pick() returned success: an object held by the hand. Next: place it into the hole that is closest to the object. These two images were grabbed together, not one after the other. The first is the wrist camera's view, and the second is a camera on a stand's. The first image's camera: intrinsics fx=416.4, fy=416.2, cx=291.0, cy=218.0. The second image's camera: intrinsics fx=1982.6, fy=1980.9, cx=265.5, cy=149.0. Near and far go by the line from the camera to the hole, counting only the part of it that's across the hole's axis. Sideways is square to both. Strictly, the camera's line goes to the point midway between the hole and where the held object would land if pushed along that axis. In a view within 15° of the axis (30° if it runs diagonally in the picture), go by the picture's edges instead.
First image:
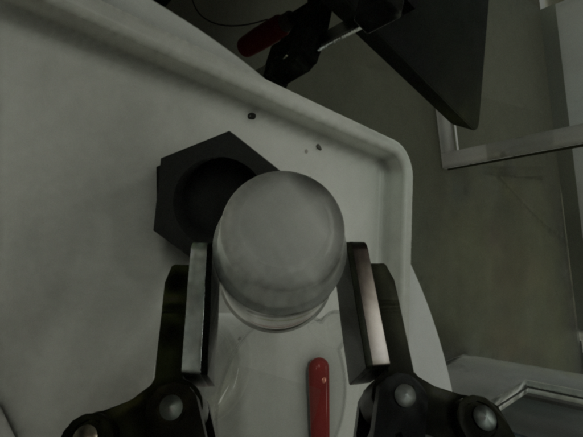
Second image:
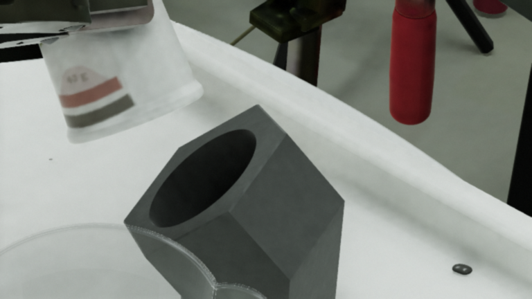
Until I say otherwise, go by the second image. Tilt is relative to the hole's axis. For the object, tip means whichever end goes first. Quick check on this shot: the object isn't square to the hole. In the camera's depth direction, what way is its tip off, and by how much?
Toward the camera, 15°
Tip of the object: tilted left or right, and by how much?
Left by 21°
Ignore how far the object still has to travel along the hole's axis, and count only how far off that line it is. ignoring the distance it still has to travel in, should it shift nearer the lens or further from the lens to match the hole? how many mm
further from the lens, 36 mm
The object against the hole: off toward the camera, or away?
toward the camera
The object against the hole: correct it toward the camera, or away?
away
